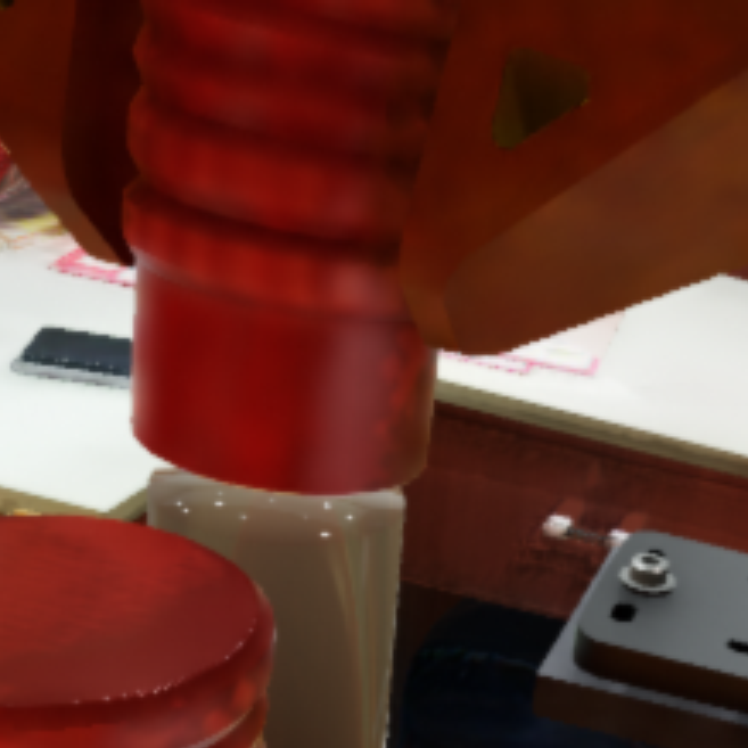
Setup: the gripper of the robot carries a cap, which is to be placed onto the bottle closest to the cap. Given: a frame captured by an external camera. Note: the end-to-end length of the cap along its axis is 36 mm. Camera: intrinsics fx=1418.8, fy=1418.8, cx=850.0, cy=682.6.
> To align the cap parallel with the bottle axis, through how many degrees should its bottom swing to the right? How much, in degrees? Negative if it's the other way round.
2
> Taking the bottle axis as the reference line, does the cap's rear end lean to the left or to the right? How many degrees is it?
Right, 2 deg
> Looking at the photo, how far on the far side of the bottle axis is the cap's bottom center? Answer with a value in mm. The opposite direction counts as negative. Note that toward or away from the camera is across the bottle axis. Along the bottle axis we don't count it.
-0.2
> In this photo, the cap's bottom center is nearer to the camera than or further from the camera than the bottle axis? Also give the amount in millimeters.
Nearer, 0.2 mm
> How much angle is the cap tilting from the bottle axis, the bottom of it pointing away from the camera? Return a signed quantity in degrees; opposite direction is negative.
-4
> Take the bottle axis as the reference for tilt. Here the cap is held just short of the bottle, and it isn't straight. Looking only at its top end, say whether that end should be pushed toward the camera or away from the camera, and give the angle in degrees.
Toward the camera, 4°
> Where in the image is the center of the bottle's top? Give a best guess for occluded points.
(280, 490)
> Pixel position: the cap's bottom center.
(283, 449)
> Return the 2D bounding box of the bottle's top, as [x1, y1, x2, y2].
[146, 441, 404, 546]
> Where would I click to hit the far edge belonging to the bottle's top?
(281, 442)
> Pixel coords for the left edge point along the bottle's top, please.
(146, 480)
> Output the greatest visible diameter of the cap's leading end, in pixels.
296 px
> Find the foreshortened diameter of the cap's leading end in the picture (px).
92 px
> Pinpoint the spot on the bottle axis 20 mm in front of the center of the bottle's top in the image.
(288, 231)
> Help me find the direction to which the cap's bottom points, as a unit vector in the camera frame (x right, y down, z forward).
[-0.24, 0.88, 0.41]
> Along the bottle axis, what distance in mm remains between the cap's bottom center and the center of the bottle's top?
3.6 mm
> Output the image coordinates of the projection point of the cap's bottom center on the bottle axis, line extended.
(281, 447)
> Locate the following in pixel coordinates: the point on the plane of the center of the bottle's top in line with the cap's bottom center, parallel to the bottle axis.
(281, 492)
